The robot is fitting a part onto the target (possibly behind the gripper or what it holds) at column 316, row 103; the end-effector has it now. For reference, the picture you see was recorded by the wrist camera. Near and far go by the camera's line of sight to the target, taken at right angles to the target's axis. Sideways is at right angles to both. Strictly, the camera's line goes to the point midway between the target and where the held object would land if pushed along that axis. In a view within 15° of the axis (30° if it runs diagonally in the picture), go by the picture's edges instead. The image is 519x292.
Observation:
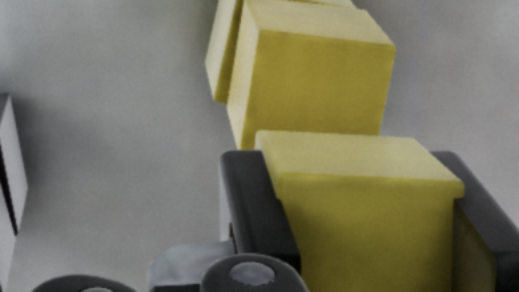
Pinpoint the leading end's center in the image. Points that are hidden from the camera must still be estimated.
[329, 209]
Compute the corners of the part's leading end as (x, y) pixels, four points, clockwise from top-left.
[255, 128], [414, 136], [401, 289], [245, 281]
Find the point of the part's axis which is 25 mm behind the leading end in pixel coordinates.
[364, 266]
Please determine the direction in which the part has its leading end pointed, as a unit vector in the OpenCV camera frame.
[0.02, -0.12, 0.99]
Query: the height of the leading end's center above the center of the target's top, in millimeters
28 mm
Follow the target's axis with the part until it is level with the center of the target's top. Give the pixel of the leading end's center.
[300, 142]
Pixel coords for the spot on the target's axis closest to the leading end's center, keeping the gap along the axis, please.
[348, 165]
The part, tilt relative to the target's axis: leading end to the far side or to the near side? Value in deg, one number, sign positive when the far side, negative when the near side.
7.4
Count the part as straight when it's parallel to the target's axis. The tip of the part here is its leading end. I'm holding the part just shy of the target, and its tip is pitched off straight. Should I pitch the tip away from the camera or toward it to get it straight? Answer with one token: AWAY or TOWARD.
TOWARD
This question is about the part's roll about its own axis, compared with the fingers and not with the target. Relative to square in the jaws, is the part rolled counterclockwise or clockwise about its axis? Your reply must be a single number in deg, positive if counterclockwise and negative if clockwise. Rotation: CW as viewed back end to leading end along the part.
-3.0
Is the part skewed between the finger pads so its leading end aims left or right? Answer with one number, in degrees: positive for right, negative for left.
0.2
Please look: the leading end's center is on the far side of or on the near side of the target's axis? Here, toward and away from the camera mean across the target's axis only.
Far side
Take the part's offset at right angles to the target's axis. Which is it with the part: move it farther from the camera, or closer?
Move it closer to the camera, 6 mm.
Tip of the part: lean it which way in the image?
Right
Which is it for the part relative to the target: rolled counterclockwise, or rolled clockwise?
Counterclockwise
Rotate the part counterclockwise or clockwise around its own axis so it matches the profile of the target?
Clockwise
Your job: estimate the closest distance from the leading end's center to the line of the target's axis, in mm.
8 mm
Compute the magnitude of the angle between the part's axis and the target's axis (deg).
8.3°
